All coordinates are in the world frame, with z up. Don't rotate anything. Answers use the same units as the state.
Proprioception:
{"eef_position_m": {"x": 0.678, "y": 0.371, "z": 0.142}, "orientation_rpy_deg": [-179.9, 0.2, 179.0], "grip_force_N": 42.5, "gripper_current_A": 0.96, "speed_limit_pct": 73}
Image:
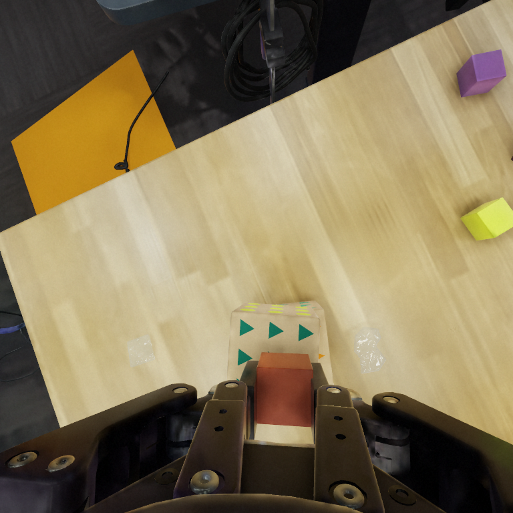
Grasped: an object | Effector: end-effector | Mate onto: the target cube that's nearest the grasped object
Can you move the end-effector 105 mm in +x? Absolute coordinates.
{"x": 0.783, "y": 0.371, "z": 0.142}
